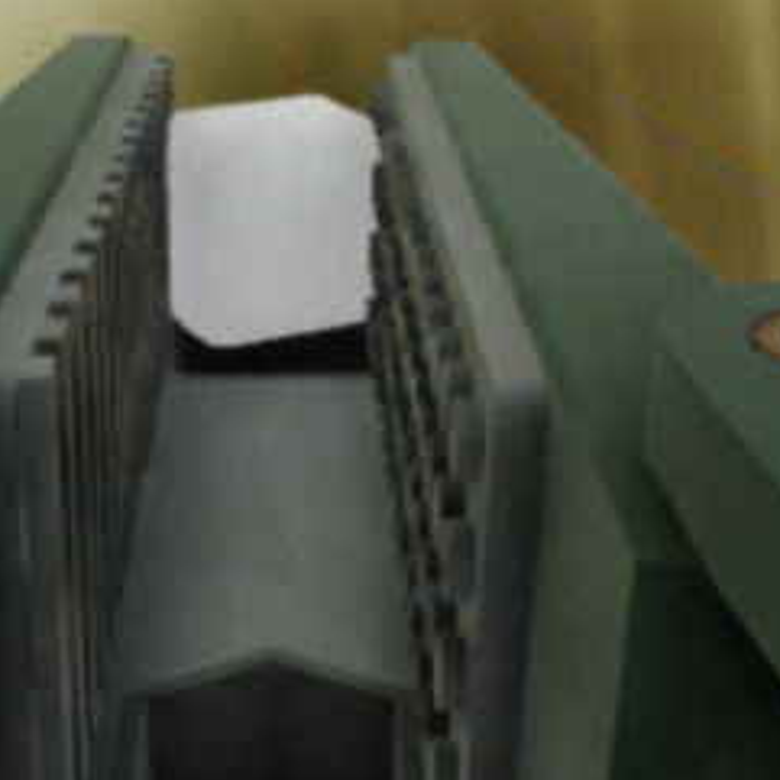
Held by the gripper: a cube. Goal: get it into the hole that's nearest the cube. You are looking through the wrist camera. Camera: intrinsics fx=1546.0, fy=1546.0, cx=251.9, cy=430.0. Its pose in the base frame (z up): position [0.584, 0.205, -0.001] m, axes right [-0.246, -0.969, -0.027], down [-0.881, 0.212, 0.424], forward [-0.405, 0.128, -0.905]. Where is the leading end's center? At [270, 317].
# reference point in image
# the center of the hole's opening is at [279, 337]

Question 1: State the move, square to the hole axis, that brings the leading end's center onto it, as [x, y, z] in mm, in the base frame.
[-0.1, -0.6, -3.2]
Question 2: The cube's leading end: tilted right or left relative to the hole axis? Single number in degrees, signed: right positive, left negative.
1
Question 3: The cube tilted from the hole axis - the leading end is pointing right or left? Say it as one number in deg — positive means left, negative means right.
-1
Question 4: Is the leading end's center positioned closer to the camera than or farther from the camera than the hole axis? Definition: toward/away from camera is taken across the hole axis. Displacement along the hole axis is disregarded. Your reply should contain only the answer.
closer
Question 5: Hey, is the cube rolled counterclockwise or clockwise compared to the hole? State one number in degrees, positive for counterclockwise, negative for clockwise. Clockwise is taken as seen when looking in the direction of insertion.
24
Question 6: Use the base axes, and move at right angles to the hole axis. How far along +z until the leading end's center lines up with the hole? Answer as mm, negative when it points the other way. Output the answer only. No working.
-3.2
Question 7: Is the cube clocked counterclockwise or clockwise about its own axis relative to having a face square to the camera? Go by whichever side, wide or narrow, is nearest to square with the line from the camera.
counterclockwise
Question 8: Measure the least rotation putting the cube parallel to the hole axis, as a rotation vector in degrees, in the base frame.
[0, 0, -1]
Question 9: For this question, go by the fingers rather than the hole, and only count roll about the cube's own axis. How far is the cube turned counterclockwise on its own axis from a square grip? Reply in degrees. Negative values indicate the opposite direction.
24
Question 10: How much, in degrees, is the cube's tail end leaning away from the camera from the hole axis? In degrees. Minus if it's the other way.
0
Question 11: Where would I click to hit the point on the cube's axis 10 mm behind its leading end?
[265, 194]
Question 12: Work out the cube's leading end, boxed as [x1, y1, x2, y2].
[162, 282, 382, 355]
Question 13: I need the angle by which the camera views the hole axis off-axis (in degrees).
68
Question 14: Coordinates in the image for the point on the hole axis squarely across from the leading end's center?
[278, 303]
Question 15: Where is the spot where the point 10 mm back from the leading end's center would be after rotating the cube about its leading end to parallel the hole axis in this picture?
[267, 194]
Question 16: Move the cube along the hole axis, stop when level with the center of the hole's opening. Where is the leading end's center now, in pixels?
[270, 353]
